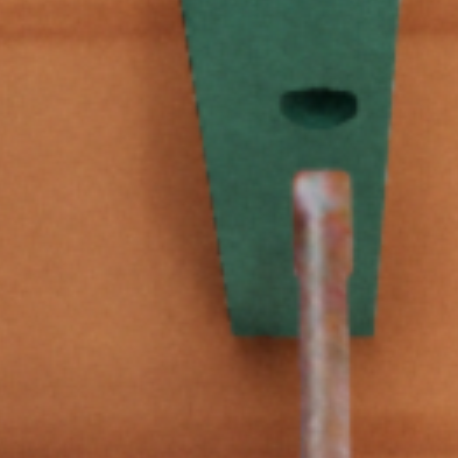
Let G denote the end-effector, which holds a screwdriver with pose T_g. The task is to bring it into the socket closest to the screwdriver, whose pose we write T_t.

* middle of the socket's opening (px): [318, 109]
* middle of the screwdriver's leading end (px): [321, 177]
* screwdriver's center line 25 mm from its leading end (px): [325, 427]
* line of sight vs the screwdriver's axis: 51°

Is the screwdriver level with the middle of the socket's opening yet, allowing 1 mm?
no
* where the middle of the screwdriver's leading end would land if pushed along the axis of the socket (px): [321, 98]

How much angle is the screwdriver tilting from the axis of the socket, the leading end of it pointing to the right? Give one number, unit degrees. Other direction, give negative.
-1

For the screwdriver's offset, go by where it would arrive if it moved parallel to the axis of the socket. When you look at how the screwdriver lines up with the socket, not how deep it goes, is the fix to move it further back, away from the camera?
Yes

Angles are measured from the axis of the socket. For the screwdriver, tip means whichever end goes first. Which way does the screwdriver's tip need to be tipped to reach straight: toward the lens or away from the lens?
Toward the lens, by 7°.

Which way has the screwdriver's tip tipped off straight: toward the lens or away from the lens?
Away from the lens, by 7°.
